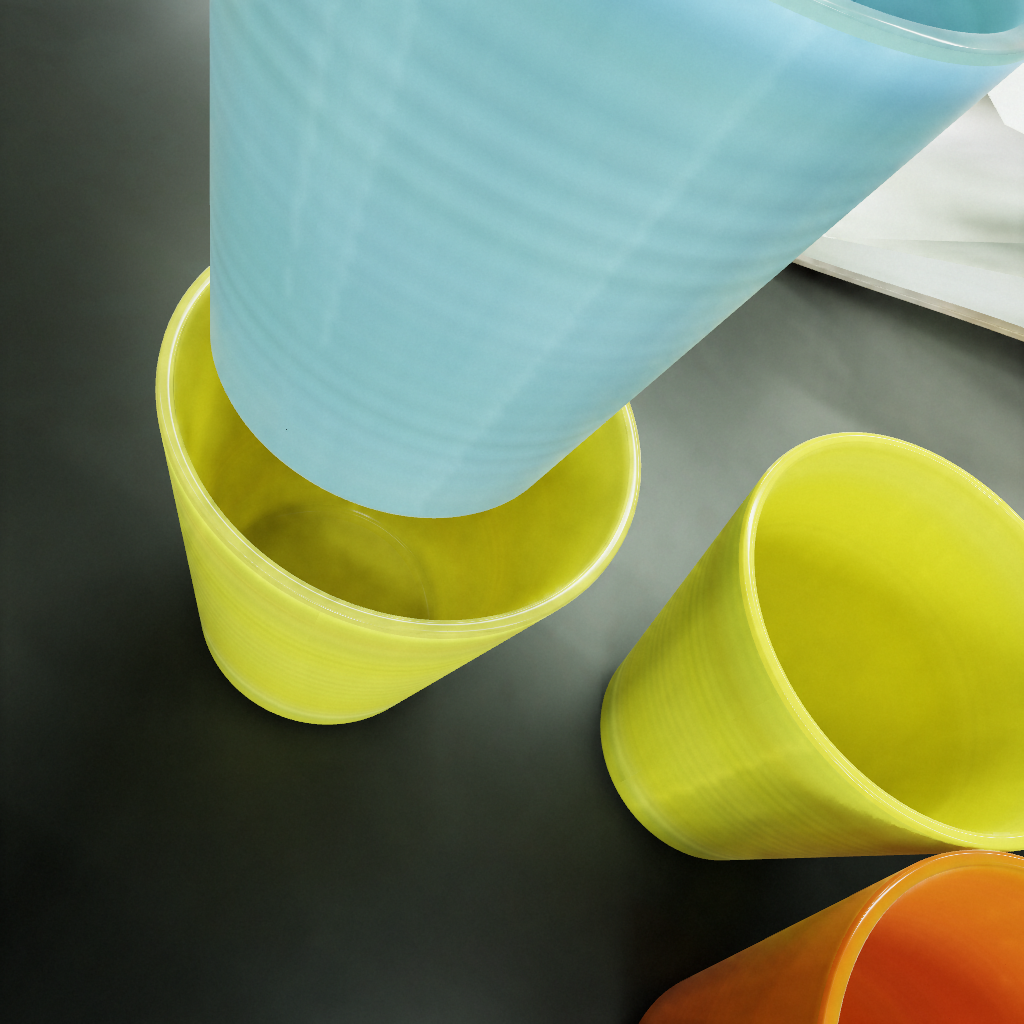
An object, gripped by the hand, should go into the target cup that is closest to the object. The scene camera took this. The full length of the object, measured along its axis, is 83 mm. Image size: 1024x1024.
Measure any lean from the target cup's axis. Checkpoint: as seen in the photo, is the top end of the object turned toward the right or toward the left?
right

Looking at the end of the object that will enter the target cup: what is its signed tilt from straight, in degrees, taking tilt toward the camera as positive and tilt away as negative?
4°

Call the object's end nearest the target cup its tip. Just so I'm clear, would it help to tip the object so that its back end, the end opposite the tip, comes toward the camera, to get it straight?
Yes

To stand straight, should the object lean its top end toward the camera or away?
toward

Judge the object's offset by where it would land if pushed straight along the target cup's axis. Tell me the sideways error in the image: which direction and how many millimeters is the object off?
Left, 6 mm

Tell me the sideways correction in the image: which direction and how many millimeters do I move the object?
Right, 6 mm
